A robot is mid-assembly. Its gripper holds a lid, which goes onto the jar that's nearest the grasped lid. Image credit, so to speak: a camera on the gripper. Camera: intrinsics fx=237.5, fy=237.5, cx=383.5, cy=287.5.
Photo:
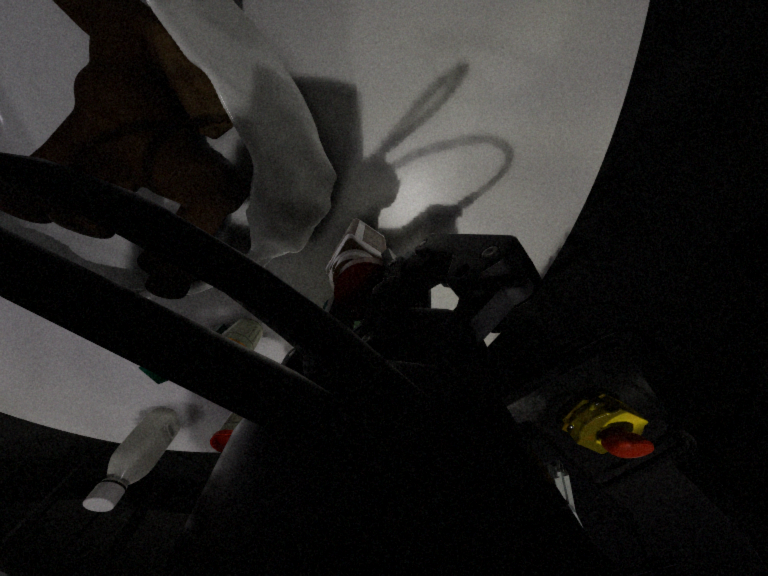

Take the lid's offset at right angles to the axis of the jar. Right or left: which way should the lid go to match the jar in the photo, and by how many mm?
Left, 9.9 mm
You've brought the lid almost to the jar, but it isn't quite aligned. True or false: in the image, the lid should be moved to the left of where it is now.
True
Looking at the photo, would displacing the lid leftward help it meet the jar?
Yes
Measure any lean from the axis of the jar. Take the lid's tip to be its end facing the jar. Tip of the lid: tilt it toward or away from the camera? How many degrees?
Toward, 4°
